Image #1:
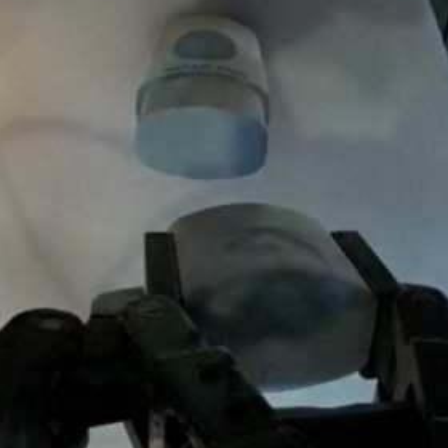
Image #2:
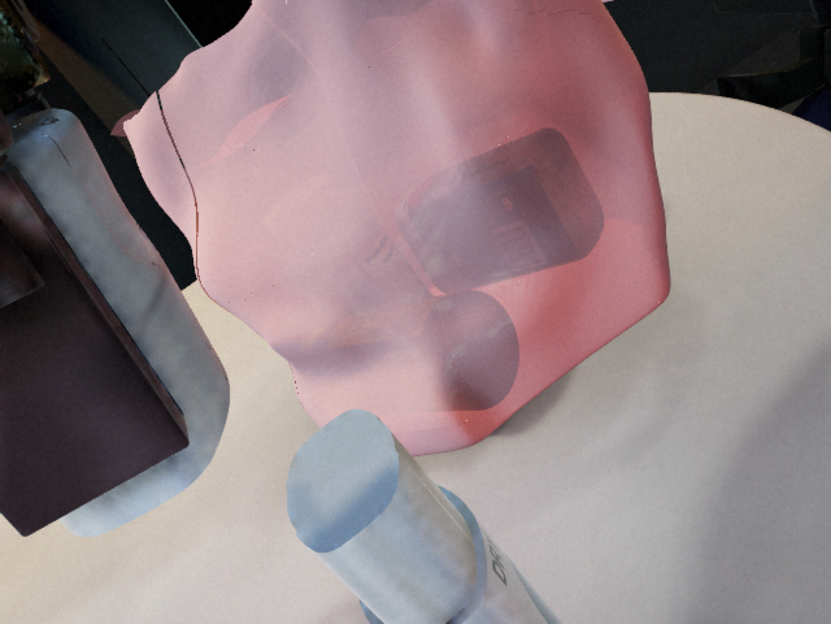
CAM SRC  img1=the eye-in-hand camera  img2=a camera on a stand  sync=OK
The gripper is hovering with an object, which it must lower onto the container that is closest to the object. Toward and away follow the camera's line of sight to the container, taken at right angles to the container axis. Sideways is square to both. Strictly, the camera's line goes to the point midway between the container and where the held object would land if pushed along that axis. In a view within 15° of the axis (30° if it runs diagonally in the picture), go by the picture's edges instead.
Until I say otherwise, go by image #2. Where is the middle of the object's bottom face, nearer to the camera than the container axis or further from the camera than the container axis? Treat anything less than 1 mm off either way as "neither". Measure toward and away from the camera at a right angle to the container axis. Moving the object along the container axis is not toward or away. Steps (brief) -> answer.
Image #2: leading end at (142, 425), container at (338, 472)
Image #1: leading end at (247, 254), container at (201, 144)
Let g be the gap along the axis, d the offset away from image #2's camera, and s the offset to the right in image #2
s ≈ -17.6 mm
In image #2 it looks 25.8 mm out along the axis: 0.88 g + 0.48 d + 0.03 s = 25.8
In image #1 it looks 14.5 mm across the axis (right is positive): -0.97 d - 0.26 s = 14.5
Solving: g = 35.5 mm, d = -10.2 mm
Final answer: nearer
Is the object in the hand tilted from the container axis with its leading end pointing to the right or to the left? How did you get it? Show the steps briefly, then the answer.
Leading end at (142, 425)
10 mm back along its center line: (106, 374)
If it were straight, that would be at (94, 379)
The difference has a component of 12.6 px to the right
At about 7.24 px/mm, that's 12.6 / 7.24 = 1.7 mm
Its tail end leans asin(1.7 / 10) = 10° that way, so its leading end points to the left
Final answer: left
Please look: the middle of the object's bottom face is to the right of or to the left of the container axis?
left
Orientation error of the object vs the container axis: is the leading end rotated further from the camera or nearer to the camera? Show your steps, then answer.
Leading end at (142, 425)
10 mm back along its center line: (106, 374)
If it were straight, that would be at (94, 379)
The difference has a component of 2.3 px nearer to the camera
At about 1.47 px/mm, that's 2.3 / 1.47 = 1.6 mm
Its tail end leans asin(1.6 / 10) = 9° that way, so its leading end points further from the camera
Final answer: further
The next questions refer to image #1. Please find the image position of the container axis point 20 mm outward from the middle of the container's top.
(199, 175)
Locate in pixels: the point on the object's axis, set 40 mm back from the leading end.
(274, 327)
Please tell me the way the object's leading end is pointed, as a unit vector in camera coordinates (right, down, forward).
[0.03, -0.36, 0.93]
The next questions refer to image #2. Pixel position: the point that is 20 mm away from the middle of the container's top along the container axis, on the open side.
(272, 399)
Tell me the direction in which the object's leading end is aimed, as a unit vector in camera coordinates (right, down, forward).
[0.35, 0.81, 0.47]
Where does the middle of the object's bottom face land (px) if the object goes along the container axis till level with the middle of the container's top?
(287, 565)
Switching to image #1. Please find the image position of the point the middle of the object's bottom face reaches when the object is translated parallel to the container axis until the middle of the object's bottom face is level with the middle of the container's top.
(244, 189)
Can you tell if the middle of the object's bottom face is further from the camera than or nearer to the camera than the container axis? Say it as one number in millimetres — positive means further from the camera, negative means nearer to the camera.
15.4
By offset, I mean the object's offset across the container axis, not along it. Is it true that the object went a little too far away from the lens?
Yes
